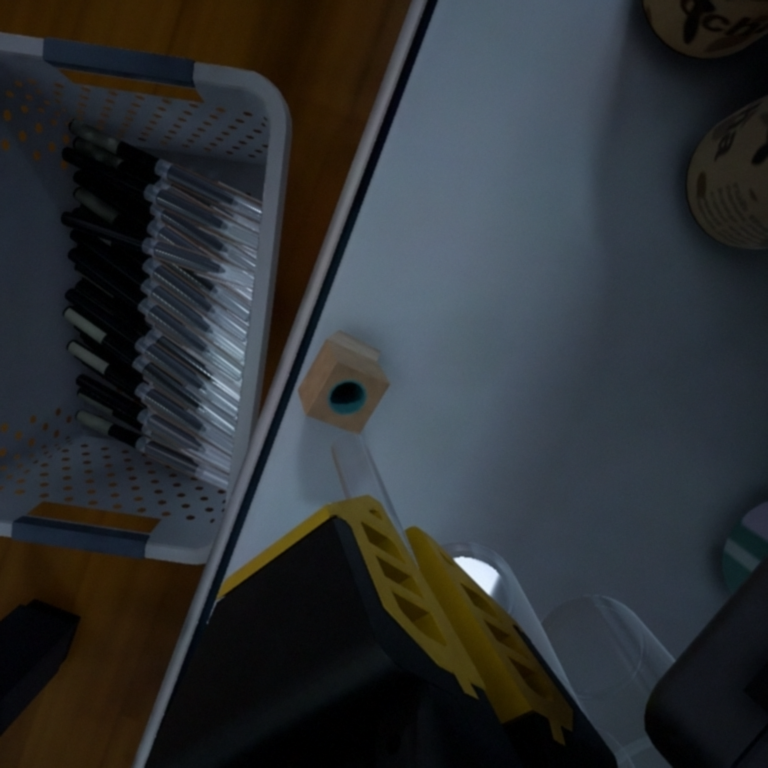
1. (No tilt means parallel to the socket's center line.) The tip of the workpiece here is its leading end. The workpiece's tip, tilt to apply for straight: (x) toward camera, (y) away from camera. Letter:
x
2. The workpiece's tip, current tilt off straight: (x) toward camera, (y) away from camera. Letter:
y
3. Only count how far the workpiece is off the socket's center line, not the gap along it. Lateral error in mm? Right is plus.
-6.1 mm
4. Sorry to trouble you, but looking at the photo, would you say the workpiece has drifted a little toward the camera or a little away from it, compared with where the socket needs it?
away
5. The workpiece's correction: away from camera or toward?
Toward the camera.
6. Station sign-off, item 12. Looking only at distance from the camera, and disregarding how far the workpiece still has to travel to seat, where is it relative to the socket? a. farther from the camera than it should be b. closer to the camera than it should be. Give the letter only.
a
